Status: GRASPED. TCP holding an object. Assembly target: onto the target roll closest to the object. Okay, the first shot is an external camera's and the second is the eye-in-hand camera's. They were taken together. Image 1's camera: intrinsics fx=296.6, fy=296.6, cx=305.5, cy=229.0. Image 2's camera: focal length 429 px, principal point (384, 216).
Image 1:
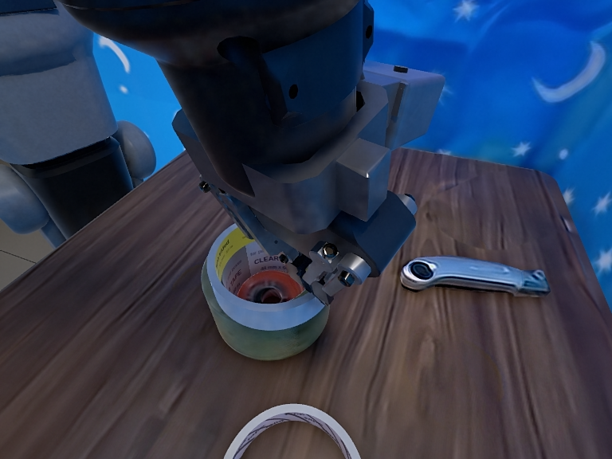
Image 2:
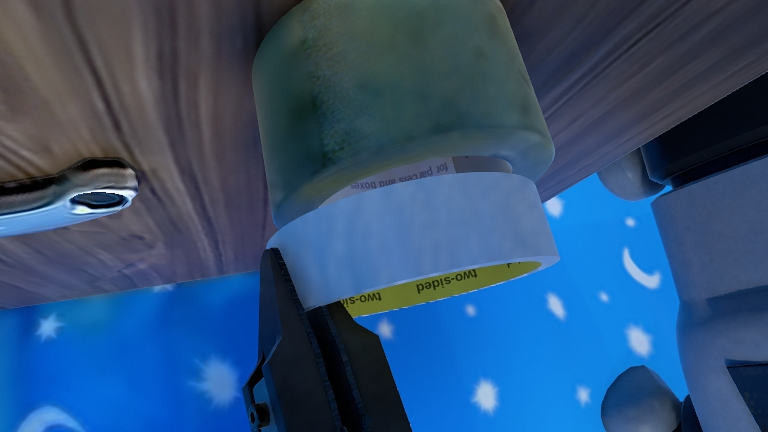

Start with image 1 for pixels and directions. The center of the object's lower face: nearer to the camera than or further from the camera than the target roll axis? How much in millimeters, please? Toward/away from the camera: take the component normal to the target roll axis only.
Nearer, 24 mm
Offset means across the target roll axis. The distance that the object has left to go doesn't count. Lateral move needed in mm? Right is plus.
-4 mm
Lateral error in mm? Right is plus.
4 mm
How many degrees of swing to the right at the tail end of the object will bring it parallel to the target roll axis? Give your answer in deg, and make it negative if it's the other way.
0
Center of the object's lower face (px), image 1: (275, 274)
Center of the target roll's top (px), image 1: (268, 264)
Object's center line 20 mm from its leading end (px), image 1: (273, 257)
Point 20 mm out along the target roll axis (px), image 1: (266, 249)
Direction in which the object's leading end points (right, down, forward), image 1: [-0.01, 0.72, 0.69]
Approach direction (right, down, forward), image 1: [-0.01, 0.72, 0.69]
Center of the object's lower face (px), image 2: (402, 228)
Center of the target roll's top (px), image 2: (414, 201)
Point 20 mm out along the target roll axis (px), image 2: (425, 247)
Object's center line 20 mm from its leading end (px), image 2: (415, 283)
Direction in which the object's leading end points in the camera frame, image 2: [-0.21, -0.94, 0.28]
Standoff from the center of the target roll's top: 16 mm
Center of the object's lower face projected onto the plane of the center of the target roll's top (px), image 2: (392, 188)
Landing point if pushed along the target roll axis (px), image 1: (276, 286)
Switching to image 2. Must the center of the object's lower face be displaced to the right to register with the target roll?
Yes
